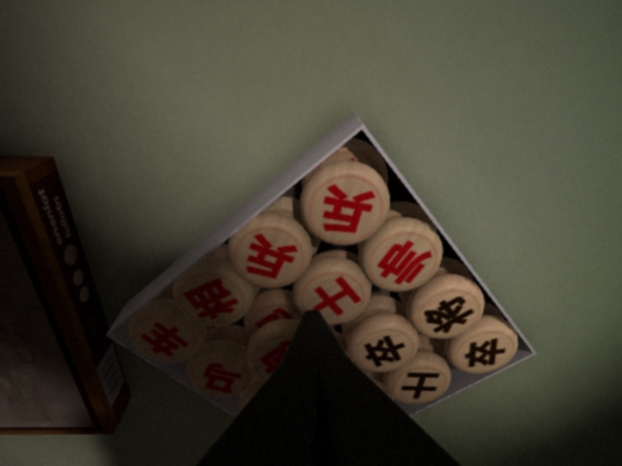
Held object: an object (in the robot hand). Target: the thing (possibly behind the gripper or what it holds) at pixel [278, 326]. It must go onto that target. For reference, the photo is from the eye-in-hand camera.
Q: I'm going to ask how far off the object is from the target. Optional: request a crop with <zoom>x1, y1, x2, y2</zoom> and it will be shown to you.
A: <zoom>200, 270, 350, 420</zoom>
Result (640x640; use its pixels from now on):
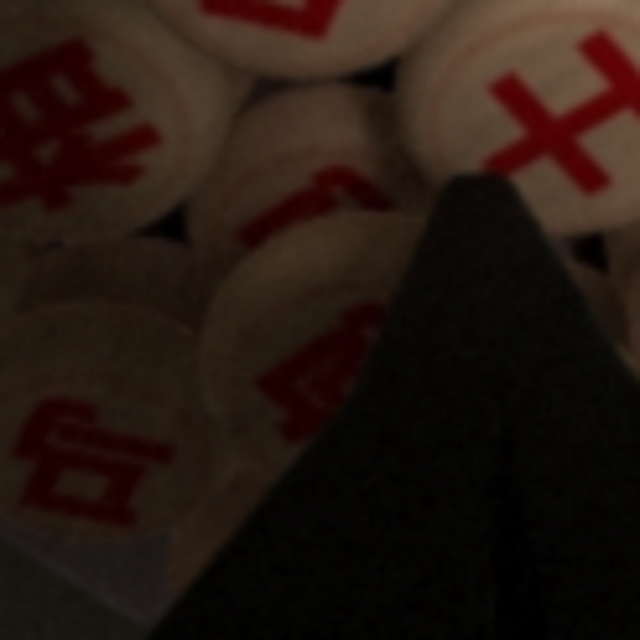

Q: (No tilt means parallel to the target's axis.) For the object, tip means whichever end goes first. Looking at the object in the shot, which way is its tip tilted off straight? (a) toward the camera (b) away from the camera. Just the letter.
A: b

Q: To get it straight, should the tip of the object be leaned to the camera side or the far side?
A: Lean it 7° to the camera side.

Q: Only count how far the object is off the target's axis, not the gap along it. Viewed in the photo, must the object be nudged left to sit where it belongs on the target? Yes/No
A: Yes

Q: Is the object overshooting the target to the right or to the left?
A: right

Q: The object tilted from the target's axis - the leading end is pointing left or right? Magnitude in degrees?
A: Right, 1 degree
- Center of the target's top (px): (332, 244)
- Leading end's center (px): (369, 326)
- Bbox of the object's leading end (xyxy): [218, 201, 520, 443]
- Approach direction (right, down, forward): [-0.02, -0.49, 0.87]

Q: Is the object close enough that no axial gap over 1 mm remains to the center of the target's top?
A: No
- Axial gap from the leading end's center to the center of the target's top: 9.2 mm
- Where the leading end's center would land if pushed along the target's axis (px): (373, 248)
